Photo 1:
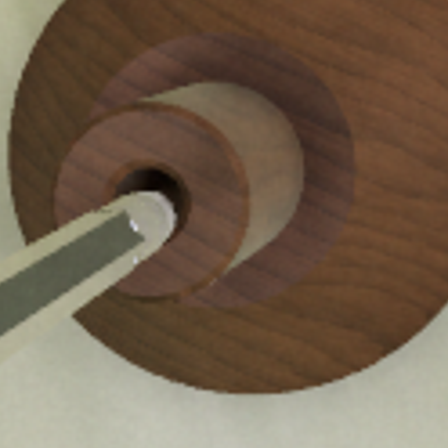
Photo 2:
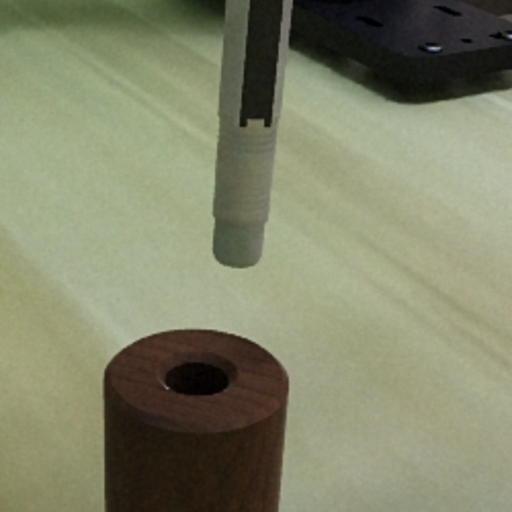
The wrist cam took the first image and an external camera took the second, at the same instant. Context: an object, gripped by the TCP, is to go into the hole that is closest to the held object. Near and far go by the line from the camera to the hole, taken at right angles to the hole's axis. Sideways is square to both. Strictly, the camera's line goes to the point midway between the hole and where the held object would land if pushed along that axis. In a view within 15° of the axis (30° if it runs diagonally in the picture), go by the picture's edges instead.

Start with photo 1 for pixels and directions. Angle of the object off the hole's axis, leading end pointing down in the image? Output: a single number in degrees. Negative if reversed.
-1
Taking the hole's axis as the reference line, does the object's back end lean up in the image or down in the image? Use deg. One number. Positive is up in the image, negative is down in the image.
-1
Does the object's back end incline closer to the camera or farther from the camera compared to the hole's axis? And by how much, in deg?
Closer, 1°
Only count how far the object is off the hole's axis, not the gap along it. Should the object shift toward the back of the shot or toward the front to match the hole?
Toward the back
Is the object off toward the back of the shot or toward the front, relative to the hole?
Toward the front
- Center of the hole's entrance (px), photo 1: [145, 203]
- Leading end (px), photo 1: [148, 217]
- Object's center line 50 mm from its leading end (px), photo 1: [35, 288]
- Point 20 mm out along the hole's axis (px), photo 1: [103, 224]
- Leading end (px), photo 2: [236, 259]
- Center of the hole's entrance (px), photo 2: [197, 372]
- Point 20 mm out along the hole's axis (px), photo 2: [201, 244]
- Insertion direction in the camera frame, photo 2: [-0.05, 0.85, 0.52]
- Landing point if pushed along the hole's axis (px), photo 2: [230, 369]
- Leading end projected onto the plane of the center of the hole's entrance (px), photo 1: [183, 200]
